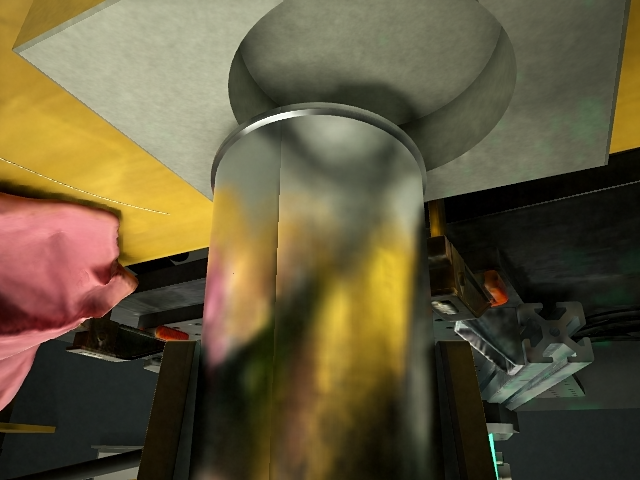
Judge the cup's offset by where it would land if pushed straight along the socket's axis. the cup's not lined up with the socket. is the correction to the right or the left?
to the right
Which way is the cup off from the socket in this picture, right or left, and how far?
Left, 13.6 mm
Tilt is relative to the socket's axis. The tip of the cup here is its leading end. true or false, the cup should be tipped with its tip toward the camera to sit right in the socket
true
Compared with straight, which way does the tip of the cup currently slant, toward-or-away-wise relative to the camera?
Away from the camera
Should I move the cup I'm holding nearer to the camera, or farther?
I should move it nearer.
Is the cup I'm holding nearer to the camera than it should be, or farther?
It's farther than it should be.
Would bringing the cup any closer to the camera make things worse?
No
